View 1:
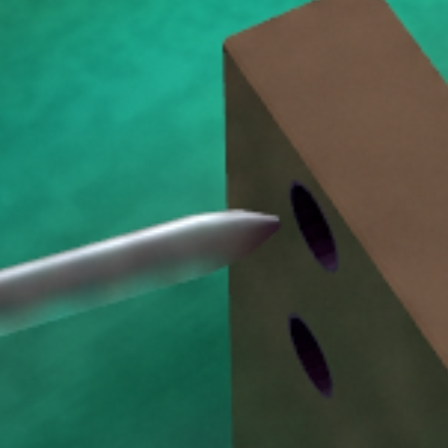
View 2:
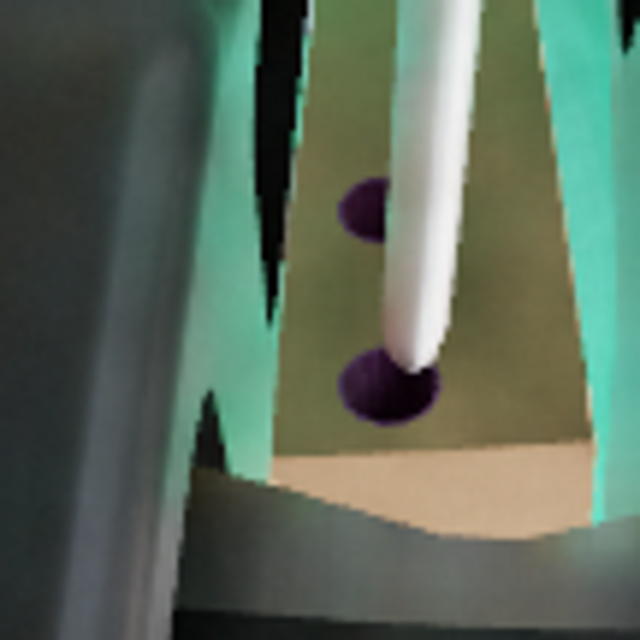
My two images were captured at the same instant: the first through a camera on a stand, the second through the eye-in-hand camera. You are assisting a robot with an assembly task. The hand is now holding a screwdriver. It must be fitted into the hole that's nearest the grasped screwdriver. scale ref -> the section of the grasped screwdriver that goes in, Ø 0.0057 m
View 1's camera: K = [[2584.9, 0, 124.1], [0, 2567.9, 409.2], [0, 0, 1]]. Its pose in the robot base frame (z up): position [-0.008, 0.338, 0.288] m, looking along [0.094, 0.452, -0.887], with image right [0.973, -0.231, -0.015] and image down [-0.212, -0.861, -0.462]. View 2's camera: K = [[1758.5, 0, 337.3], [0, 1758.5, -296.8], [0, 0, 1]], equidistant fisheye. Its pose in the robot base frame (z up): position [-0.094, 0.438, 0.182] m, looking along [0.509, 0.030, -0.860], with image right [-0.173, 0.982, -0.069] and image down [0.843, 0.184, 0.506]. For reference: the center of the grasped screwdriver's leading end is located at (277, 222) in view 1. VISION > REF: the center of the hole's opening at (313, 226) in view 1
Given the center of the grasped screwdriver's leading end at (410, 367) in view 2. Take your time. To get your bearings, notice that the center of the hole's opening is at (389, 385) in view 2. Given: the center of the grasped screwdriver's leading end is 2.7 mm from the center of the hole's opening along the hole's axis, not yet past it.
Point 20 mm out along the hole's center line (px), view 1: (122, 311)
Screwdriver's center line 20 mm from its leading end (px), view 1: (79, 278)
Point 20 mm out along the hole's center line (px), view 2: (379, 242)
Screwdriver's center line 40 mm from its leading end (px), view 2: (435, 89)
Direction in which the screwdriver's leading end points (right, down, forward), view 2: [-0.01, 0.79, 0.61]
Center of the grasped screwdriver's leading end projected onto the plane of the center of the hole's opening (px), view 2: (411, 385)
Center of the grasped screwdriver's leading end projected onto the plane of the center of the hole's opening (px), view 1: (303, 210)

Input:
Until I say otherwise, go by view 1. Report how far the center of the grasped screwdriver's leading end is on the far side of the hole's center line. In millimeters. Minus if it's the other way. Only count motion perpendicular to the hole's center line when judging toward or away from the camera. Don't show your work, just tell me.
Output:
1

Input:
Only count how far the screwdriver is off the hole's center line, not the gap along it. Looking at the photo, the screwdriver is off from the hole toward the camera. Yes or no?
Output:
No

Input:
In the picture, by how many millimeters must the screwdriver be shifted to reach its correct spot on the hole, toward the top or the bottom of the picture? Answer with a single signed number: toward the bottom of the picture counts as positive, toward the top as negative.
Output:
+2 mm

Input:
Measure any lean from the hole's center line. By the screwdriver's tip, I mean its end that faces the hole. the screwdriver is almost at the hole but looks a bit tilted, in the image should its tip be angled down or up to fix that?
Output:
its tip should be angled up.

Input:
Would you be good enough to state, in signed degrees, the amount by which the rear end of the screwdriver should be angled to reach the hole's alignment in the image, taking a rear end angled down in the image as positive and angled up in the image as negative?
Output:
+8°
